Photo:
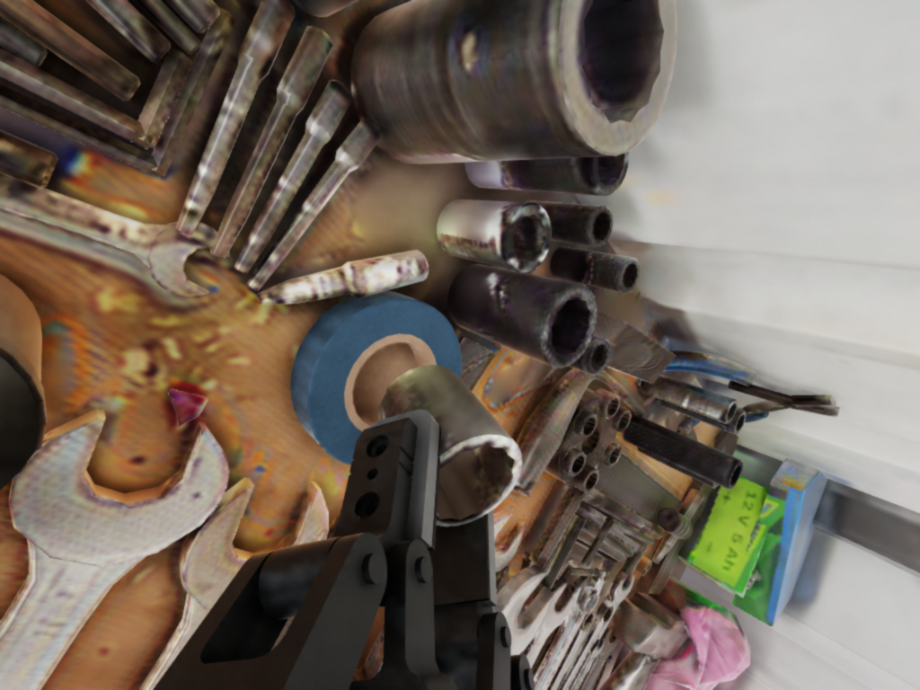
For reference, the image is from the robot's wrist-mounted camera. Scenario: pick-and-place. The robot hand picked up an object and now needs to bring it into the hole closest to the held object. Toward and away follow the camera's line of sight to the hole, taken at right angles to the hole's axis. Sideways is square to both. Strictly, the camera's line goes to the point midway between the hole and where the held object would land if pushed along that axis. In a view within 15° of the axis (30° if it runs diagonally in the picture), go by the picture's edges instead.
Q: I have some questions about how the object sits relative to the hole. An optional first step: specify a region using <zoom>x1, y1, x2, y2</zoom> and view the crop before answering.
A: <zoom>270, 250, 590, 570</zoom>
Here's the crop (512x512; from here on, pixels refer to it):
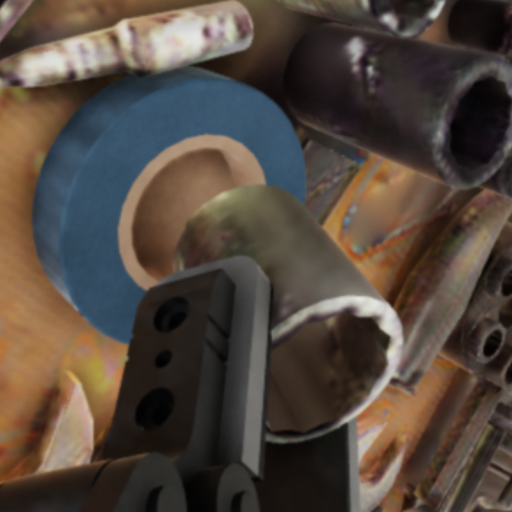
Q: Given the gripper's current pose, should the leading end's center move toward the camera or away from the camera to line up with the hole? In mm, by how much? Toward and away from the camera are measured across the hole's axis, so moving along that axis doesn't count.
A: Away, 0.6 mm
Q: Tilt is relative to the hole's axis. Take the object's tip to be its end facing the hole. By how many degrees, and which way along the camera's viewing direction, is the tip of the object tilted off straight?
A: 4° away from the camera
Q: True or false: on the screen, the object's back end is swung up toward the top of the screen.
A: False
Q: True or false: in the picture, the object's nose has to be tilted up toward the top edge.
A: False
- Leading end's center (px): (242, 247)
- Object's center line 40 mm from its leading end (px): (322, 373)
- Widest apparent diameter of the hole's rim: 148 px
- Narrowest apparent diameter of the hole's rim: 114 px
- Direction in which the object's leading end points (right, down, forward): [-0.42, -0.47, 0.78]
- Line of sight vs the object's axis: 42 degrees
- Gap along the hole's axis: 19.5 mm
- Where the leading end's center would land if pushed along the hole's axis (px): (196, 217)
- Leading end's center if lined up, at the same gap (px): (244, 247)
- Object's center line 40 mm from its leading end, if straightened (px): (368, 327)
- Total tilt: 17 degrees
